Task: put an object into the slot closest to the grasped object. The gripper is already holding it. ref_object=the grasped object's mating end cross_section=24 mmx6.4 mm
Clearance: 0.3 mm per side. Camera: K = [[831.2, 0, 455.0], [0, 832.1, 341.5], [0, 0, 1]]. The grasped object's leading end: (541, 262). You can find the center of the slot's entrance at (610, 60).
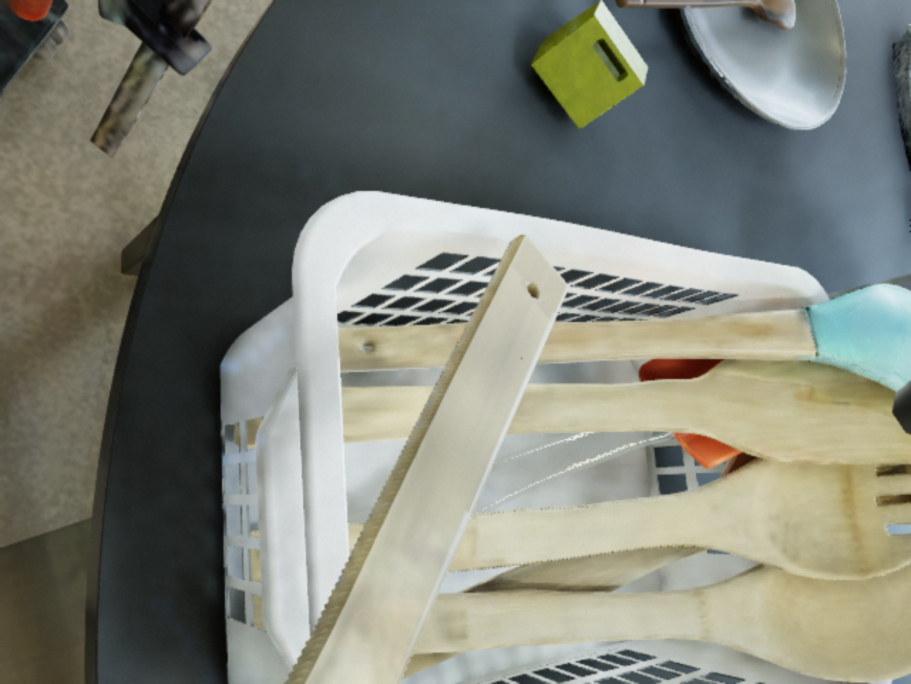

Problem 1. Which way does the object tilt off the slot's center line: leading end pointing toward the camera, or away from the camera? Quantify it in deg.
toward, 1°
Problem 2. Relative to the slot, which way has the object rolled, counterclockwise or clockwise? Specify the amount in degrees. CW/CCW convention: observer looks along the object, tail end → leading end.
counterclockwise, 1°
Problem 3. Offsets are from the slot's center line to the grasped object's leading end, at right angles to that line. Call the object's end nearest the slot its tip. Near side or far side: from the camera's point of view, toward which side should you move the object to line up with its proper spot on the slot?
Far side
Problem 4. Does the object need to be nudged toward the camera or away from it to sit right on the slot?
Away from it
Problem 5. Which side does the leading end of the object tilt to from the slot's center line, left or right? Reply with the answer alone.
right
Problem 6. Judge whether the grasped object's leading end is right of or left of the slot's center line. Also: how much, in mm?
right, 0.1 mm
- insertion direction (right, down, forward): [0.25, -0.56, 0.79]
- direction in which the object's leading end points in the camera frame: [0.33, -0.55, 0.77]
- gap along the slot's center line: 221.3 mm
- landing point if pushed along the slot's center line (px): (612, 55)
